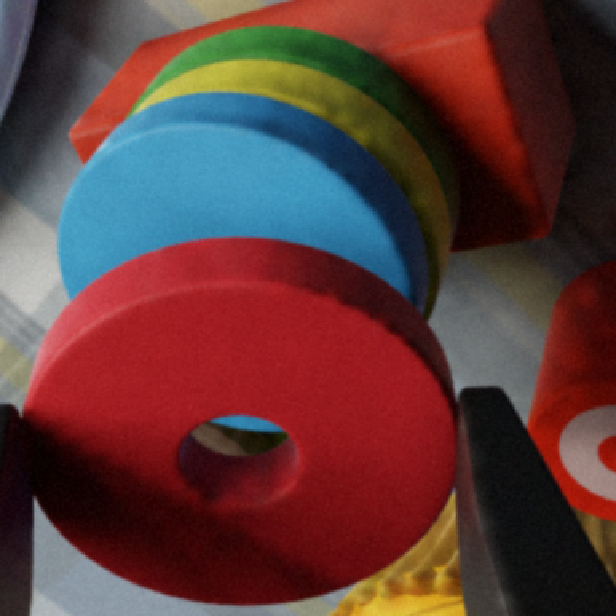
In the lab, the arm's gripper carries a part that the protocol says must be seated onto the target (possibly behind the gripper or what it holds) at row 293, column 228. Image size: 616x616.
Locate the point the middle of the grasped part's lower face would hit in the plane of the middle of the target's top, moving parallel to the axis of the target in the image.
[290, 306]

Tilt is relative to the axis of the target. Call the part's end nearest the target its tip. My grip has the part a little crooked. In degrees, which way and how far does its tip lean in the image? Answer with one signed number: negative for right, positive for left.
15°

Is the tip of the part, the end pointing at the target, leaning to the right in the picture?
No

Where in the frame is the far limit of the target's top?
[172, 410]

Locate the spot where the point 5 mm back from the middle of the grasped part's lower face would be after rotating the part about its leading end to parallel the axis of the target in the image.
[225, 443]

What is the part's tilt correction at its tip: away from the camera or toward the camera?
The tip needs 8° toward the camera.

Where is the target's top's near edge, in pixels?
[297, 148]

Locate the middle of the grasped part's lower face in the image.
[241, 411]

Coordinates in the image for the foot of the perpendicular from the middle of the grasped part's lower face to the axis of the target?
[173, 395]

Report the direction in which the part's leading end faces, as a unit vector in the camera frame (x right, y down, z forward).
[0.04, -0.63, 0.78]

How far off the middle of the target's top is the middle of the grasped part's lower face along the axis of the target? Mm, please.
18.6 mm

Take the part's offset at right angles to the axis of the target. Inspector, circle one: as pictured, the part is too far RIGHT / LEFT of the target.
Right

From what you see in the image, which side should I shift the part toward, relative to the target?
The left
